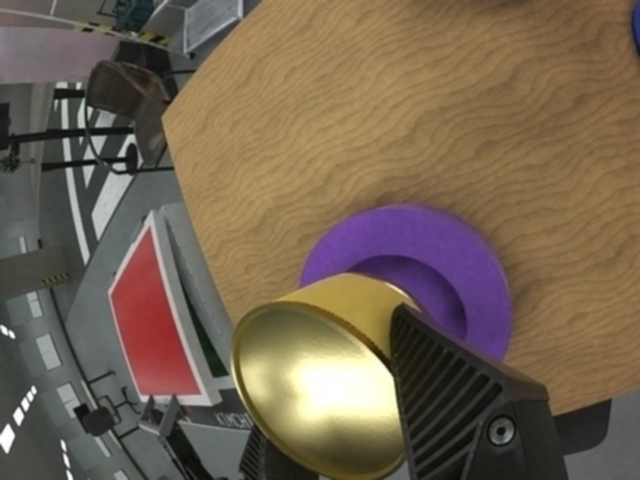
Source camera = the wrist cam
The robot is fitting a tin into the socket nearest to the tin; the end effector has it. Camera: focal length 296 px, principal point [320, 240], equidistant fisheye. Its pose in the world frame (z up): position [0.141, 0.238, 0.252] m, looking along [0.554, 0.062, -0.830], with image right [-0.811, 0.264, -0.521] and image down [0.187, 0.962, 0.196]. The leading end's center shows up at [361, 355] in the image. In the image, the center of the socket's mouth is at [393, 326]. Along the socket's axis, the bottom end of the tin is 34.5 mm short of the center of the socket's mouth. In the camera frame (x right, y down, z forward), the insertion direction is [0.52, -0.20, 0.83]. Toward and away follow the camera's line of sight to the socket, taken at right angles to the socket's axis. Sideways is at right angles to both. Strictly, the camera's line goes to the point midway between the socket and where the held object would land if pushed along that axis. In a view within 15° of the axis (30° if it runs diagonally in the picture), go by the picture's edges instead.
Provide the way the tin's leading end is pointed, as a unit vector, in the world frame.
[-0.05, 0.06, -1.00]

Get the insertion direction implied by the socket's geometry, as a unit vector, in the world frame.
[0.00, 0.00, -1.00]

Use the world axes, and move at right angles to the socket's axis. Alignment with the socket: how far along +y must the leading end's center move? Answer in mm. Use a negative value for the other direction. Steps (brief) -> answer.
Move right ≈ 3.7 mm, along [-0.72, 0.70, 0.00]
Move to the far side ≈ 0.7 mm, along [0.70, 0.72, 0.00]
y: 3.7 × 0.7 + 0.7 × 0.72 = 3.1 mm
Final answer: 3.1

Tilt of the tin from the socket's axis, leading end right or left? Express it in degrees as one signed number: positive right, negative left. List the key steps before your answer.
Leading end at [361, 355]
30 mm back along its center line: [321, 392]
If it were straight, that would be at [326, 396]
The difference has a component of 6.0 px left
At about 2.78 px/mm, that's 6.0 / 2.78 = 2.2 mm
Its back end leans asin(2.2 / 30) = 4° that way, so its leading end points right
Final answer: 4

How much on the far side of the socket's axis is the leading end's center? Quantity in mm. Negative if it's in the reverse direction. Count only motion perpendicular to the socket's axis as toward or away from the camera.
-0.7

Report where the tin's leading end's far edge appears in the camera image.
[327, 397]

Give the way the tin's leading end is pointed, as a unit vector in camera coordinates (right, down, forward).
[0.57, -0.15, 0.81]

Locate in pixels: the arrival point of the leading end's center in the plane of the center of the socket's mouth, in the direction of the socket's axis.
[388, 321]

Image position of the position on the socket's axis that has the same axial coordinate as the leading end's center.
[367, 361]

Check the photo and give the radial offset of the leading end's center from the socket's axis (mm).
3.8 mm
